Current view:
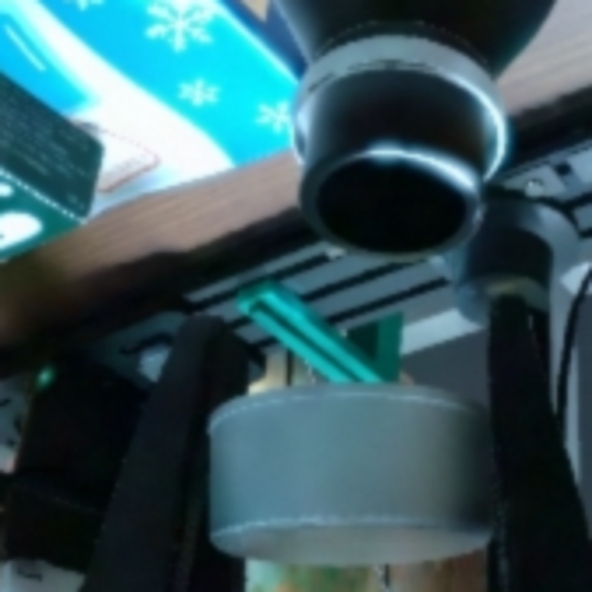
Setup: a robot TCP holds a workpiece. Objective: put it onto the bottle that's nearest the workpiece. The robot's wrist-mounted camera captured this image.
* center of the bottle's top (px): (391, 208)
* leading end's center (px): (349, 422)
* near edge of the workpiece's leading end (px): (355, 380)
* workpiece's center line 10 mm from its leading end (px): (351, 513)
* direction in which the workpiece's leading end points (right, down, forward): [-0.02, -0.95, 0.31]
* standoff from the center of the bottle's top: 36 mm
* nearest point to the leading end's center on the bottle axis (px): (370, 452)
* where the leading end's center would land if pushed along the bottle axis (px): (373, 173)

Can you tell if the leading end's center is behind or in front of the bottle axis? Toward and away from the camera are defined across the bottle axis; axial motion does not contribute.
in front

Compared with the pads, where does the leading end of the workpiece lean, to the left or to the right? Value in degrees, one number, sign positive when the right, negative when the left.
-1

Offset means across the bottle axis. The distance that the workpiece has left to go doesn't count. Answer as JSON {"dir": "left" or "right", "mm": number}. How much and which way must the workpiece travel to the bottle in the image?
{"dir": "right", "mm": 3}

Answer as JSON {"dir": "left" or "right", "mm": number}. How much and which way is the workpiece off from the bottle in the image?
{"dir": "left", "mm": 3}

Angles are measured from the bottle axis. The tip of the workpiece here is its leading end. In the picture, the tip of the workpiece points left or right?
left

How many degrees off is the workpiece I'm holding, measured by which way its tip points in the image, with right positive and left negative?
-6°

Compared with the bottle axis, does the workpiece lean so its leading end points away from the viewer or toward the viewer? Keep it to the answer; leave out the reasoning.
toward

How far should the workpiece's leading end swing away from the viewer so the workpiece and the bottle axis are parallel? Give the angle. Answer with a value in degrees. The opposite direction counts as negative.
13
